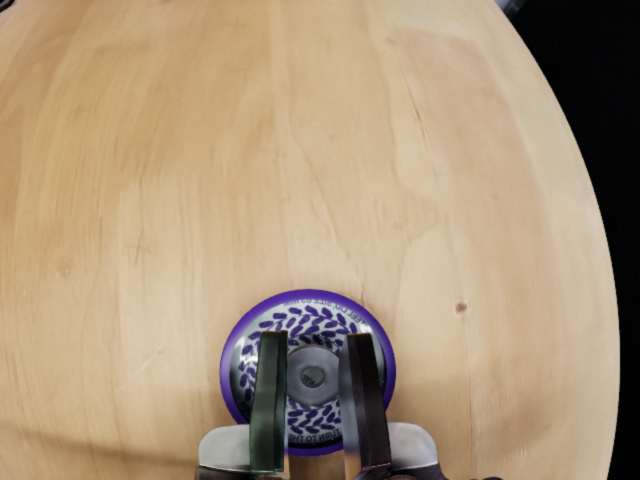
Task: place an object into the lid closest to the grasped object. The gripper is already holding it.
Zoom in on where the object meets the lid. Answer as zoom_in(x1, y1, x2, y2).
zoom_in(140, 160, 460, 480)
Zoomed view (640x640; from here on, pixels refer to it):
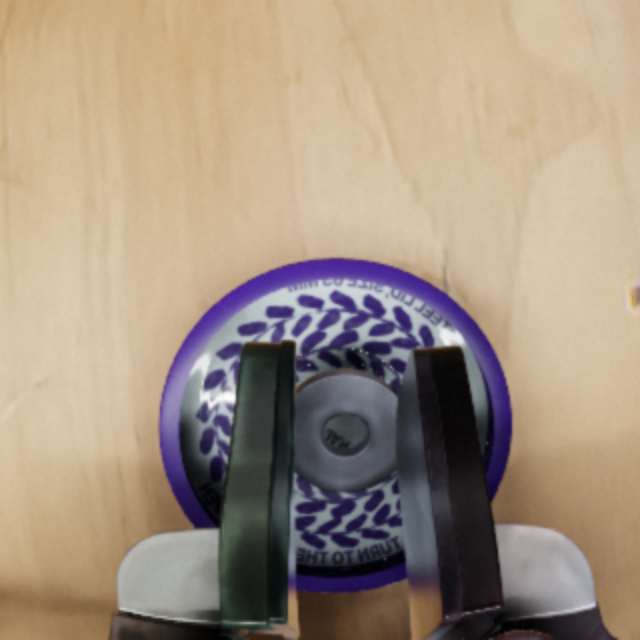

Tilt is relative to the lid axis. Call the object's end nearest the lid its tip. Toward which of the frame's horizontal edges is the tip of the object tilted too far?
Toward the top edge

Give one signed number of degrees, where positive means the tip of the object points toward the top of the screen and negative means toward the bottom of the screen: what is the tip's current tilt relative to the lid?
9

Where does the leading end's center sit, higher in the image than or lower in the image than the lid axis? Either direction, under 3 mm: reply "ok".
Higher

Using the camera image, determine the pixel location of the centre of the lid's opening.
(339, 436)

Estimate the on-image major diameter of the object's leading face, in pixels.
130

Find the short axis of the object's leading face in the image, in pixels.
117

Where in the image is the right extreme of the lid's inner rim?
(493, 428)

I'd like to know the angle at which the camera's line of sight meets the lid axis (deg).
14

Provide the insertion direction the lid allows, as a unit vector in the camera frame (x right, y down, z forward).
[-0.12, 0.22, 0.97]

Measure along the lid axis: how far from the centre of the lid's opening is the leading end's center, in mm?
Can't tell exactly when looking along the axis: about 11 to 24 mm. A side view would help.

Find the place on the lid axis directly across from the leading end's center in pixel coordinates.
(346, 456)

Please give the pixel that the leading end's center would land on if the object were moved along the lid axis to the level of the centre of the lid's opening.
(336, 412)
